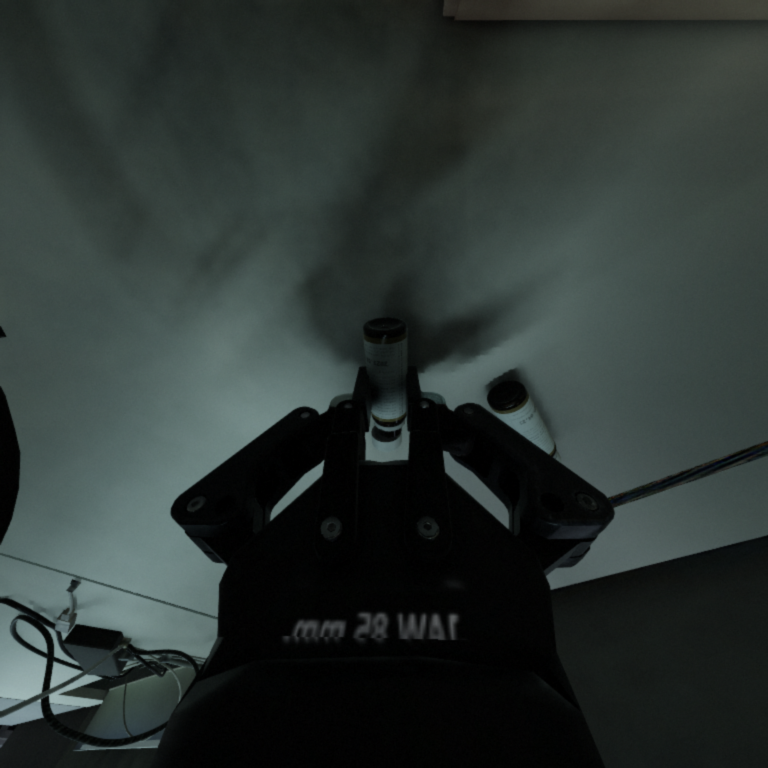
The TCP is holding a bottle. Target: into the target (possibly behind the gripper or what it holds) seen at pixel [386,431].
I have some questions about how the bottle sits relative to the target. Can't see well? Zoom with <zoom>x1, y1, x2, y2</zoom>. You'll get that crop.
<zoom>320, 340, 450, 470</zoom>
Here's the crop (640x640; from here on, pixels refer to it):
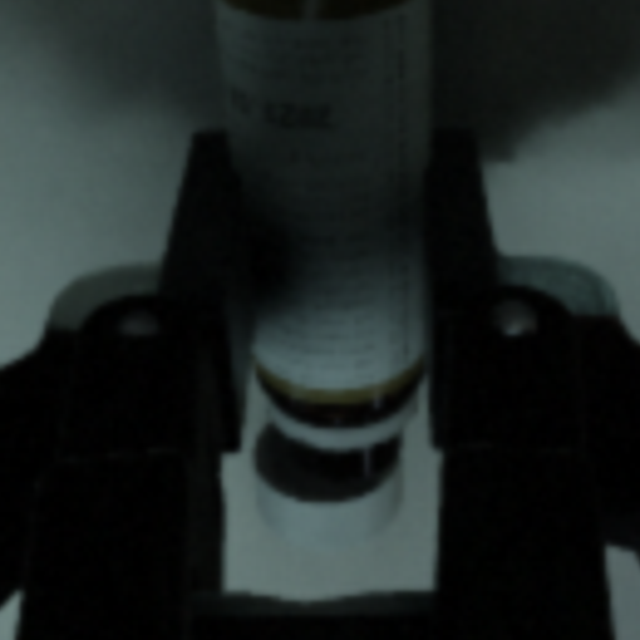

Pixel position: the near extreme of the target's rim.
(328, 494)

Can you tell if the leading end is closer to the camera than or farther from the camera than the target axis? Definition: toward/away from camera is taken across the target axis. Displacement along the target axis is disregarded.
closer

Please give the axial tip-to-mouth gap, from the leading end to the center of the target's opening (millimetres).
3.4

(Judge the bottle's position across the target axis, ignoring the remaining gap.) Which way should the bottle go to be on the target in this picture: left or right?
left

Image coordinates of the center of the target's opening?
(326, 449)

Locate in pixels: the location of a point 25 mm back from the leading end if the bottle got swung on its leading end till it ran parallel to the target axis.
(338, 297)

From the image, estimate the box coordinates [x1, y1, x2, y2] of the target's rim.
[265, 408, 388, 494]

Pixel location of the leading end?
(344, 440)

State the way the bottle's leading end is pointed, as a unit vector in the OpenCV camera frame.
[0.05, 0.83, 0.55]

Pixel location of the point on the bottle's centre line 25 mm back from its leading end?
(337, 299)
